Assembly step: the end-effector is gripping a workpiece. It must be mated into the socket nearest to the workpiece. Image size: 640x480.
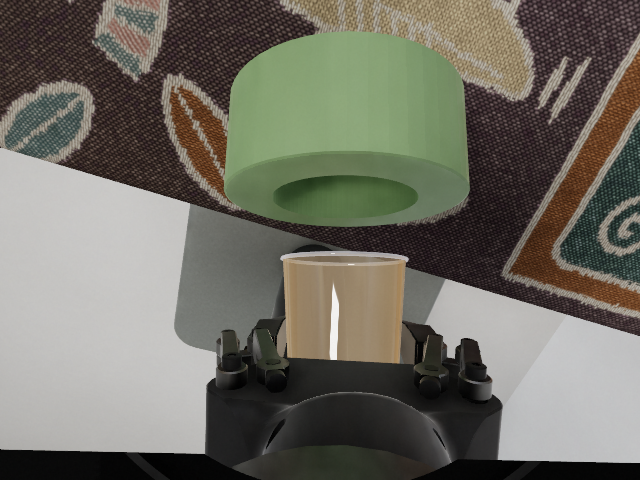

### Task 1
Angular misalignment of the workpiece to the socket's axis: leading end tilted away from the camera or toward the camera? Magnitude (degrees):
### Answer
Toward, 3 degrees
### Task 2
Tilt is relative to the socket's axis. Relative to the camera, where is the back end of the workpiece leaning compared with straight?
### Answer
Away from the camera
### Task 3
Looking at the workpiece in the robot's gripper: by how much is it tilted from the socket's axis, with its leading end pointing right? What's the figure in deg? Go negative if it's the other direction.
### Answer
0
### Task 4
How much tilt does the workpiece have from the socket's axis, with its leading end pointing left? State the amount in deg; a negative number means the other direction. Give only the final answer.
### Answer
0
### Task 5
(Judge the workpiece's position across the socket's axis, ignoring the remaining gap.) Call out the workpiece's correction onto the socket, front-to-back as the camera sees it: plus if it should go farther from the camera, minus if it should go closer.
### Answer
-24 mm
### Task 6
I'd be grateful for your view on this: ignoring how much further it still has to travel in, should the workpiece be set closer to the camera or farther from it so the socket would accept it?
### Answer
closer
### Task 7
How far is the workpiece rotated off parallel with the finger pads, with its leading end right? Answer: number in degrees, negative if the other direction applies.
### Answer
-1
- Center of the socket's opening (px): (344, 200)
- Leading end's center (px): (343, 257)
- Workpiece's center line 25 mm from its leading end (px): (343, 302)
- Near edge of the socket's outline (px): (344, 175)
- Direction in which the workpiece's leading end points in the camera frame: [0.02, -0.99, 0.14]
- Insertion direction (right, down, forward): [0.02, -0.98, 0.19]
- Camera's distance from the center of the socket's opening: 20.2 cm
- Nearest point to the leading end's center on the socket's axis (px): (343, 250)
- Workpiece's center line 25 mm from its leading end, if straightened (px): (343, 302)
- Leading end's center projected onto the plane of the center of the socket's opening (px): (344, 212)
